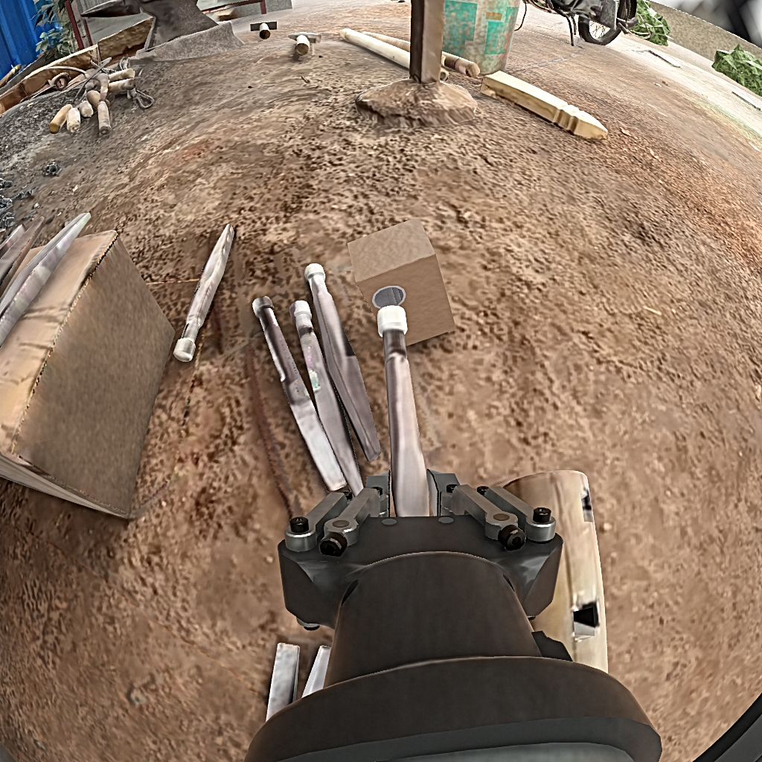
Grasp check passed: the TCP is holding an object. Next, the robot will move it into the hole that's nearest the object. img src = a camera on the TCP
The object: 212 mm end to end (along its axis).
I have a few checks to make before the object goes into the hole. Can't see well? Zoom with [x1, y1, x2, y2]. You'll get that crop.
[320, 240, 470, 390]
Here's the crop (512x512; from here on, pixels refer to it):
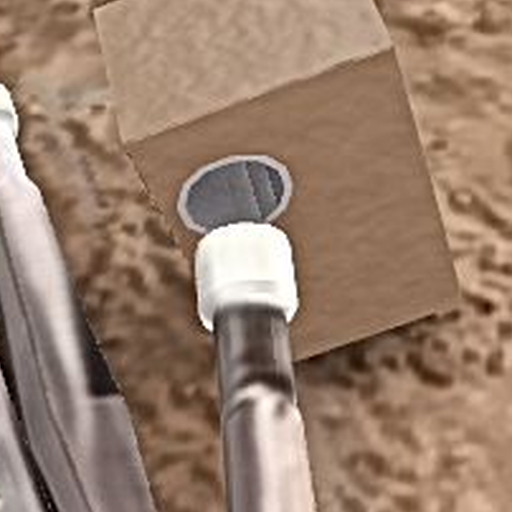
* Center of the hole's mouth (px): x=235, y=196
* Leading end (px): x=241, y=246
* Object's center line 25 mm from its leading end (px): x=252, y=345
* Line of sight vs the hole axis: 47°
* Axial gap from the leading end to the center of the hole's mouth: 20.0 mm
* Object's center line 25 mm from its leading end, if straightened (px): x=267, y=339
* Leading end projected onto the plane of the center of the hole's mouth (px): x=222, y=180
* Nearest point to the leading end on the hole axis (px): x=254, y=263

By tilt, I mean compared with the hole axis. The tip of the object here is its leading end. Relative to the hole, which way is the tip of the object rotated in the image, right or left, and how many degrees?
Right, 8 degrees

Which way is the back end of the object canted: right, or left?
It's canted left.

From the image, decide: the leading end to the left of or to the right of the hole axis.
Left

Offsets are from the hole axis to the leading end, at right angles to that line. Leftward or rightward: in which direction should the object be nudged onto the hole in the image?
Rightward

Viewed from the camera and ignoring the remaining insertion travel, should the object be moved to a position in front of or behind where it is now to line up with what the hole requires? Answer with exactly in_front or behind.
behind

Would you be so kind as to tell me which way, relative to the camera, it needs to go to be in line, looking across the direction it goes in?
Away from the camera

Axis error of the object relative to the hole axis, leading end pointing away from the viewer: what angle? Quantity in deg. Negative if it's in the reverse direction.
-2

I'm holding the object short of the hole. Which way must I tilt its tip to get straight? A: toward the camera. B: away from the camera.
B
